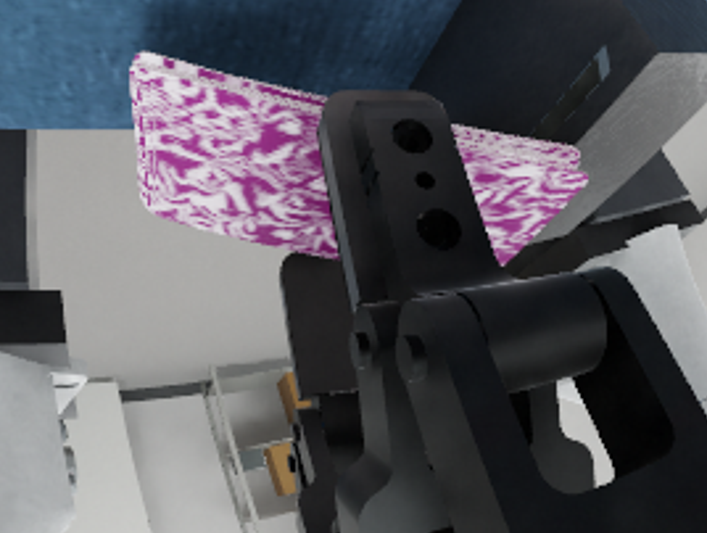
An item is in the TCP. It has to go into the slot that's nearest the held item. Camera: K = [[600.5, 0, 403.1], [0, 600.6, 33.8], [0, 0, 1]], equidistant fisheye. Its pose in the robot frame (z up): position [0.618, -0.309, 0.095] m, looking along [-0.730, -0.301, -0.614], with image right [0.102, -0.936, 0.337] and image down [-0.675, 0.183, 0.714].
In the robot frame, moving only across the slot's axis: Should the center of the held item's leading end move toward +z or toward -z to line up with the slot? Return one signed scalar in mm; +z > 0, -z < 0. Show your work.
Move toward the bottom of the picture ≈ -19.8 mm, along [-0.42, 0.14, 0.90]
Move away from the viewer ≈ 1.6 mm, along [-0.85, 0.28, -0.44]
z: -19.8 × 0.9 + 1.6 × -0.44 = -18.5 mm
Final answer: -18.5
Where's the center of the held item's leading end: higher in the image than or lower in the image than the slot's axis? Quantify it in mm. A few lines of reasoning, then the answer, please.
Leading end at (536,230), slot at (529,148)
Gap along the axis ≈ 3.3 mm
Pushed straight in, it lands at (546,228)
Its miss has a component of 81.5 px toward the bottom of the picture
Scale that way ≈ 4.12 px/mm
Offset = 81.5 / 4.12 = 19.8 mm
Final answer: lower, 19.8 mm
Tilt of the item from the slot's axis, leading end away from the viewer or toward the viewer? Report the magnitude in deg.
toward, 18°
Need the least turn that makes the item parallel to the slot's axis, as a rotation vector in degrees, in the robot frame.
[22, -7, -8]
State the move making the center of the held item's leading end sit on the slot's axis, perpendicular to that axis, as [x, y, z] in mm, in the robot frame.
[7.0, -2.3, -18.5]
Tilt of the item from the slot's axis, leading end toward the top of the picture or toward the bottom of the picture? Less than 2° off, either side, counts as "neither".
down
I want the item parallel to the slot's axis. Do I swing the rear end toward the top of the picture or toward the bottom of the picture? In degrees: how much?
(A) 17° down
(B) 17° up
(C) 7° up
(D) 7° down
A
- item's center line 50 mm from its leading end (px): (324,193)
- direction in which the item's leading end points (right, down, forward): [0.96, 0.23, 0.15]
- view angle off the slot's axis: 47°
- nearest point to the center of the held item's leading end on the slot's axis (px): (519,149)
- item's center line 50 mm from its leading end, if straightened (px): (341,267)
